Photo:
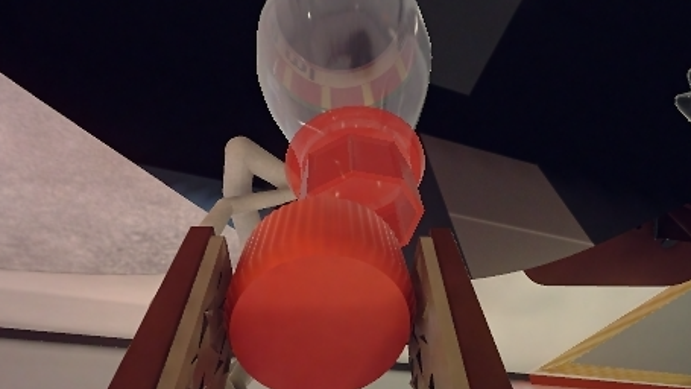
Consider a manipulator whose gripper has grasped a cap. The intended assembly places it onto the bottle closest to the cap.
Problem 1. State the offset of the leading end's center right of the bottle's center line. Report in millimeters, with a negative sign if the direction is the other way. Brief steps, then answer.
Leading end at [323, 269], bottle at [361, 220]
Gap along the axis ≈ 6.6 mm
Pushed straight on, it lands at [323, 242]
Its miss has a component of 38.7 px left
Scale that way ≈ 5.04 px/mm
Offset = 38.7 / 5.04 = 7.7 mm
=> -7.7
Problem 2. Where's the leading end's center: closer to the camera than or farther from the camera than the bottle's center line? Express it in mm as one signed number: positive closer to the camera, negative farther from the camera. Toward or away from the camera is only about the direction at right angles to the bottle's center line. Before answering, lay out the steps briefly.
Leading end at [323, 269], bottle at [361, 220]
Gap along the axis ≈ 6.6 mm
Pushed straight on, it lands at [323, 242]
Its miss has a component of 20.0 px farther from the camera
Scale that way ≈ 3.5 px/mm
Offset = 20.0 / 3.5 = 5.7 mm
=> -5.7
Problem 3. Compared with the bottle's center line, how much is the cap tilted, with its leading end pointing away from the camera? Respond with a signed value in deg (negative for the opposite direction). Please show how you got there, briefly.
If it were straight, the cap would be seen about 52° from end-on
It's seen about 35° from end-on
Its rear end leans 52 - 35 = 17° closer to the camera, so its leading end points farther from the camera
=> 17
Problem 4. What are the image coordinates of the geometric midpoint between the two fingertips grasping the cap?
[324, 276]
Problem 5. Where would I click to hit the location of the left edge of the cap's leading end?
[240, 275]
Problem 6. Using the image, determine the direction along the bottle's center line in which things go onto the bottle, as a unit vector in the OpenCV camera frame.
[-0.10, -0.59, 0.80]
